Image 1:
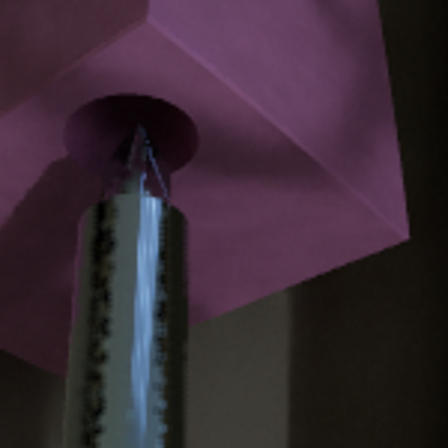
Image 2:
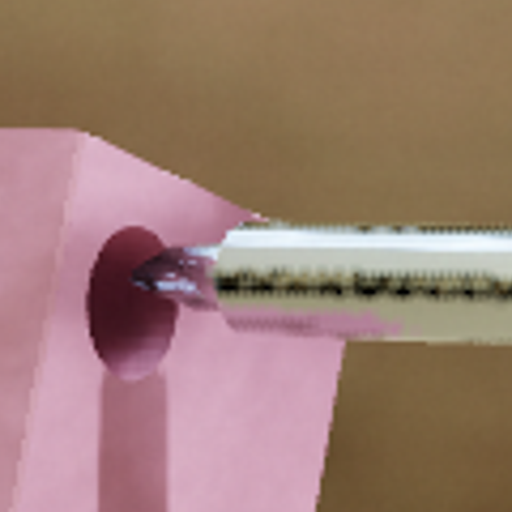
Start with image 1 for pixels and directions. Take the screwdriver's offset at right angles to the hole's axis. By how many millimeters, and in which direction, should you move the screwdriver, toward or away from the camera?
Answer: 2.1 mm away from the camera
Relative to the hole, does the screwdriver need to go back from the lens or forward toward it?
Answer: Back from the lens, 2.1 mm.
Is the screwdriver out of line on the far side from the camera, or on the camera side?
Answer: On the camera side, 2.1 mm.
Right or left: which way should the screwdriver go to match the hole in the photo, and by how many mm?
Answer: Left, 0.7 mm
